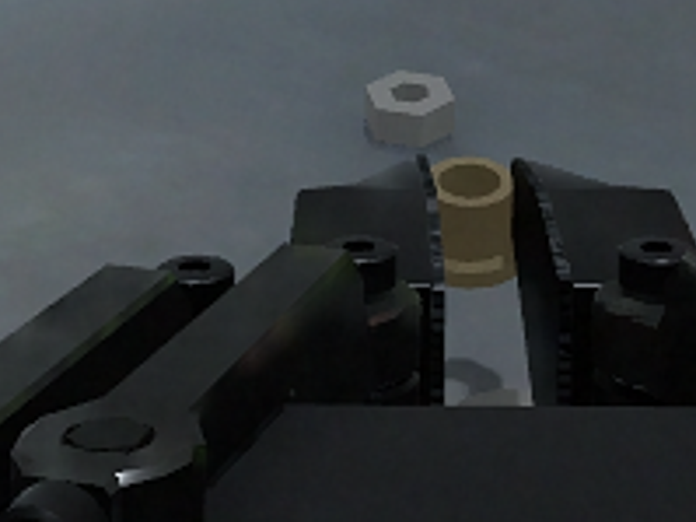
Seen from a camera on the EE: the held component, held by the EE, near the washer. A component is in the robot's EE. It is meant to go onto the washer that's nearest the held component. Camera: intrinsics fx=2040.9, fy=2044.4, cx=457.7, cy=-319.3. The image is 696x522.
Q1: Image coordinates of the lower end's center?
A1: (467, 251)
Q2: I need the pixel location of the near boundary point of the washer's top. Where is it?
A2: (511, 486)
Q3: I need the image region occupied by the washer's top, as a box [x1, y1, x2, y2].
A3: [439, 389, 585, 485]
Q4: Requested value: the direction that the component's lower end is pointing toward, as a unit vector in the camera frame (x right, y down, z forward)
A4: [-0.02, 0.95, 0.32]
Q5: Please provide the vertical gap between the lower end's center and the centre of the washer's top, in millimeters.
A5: 15.9
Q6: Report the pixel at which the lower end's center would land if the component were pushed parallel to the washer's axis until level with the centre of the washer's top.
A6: (463, 373)
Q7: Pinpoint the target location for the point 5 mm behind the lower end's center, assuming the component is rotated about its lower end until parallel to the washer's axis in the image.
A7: (469, 212)
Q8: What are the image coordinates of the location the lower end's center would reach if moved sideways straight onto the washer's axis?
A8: (517, 309)
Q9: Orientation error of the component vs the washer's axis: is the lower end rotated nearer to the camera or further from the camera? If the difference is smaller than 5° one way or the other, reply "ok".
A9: ok
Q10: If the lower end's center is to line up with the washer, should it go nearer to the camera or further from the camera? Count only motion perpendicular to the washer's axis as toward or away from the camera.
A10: nearer
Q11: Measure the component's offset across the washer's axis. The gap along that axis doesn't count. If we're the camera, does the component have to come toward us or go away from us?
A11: toward us
